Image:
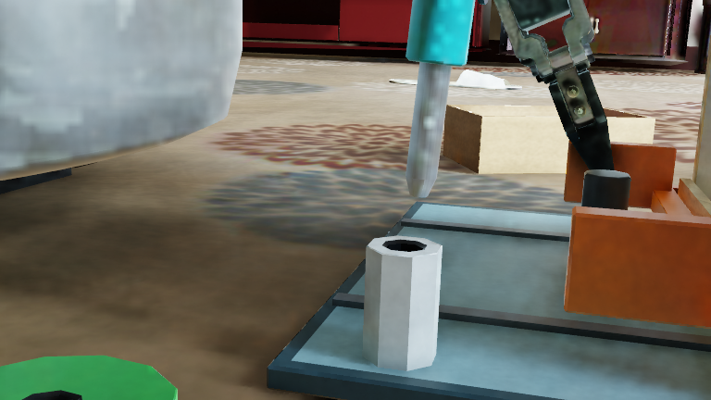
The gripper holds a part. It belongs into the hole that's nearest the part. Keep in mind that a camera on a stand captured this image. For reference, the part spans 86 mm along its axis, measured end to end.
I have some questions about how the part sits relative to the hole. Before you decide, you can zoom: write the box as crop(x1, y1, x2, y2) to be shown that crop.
crop(290, 50, 530, 290)
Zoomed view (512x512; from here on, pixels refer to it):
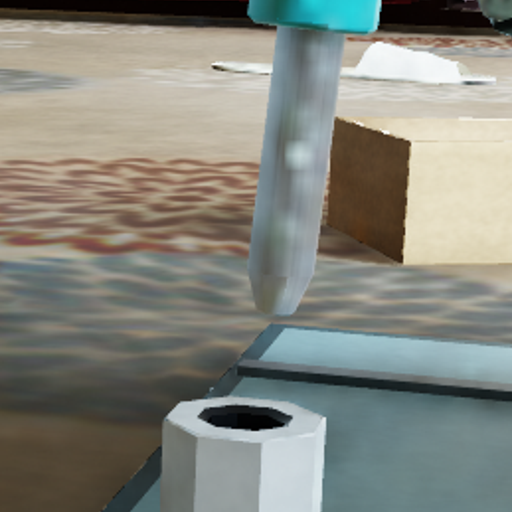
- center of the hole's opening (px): (245, 417)
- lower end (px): (275, 312)
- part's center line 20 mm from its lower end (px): (293, 173)
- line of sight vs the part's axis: 79°
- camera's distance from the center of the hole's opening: 23.8 cm
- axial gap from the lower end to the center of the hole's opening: 1.53 cm
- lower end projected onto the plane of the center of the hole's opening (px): (269, 415)

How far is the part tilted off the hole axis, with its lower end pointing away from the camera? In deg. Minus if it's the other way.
-1

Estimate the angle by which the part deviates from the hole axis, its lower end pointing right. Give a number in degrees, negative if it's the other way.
-4

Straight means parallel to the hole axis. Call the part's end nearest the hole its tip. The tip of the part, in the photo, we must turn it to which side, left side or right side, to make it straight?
right

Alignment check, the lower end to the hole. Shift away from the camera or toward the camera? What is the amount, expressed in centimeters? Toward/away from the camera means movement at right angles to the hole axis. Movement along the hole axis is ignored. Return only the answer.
0.15 cm toward
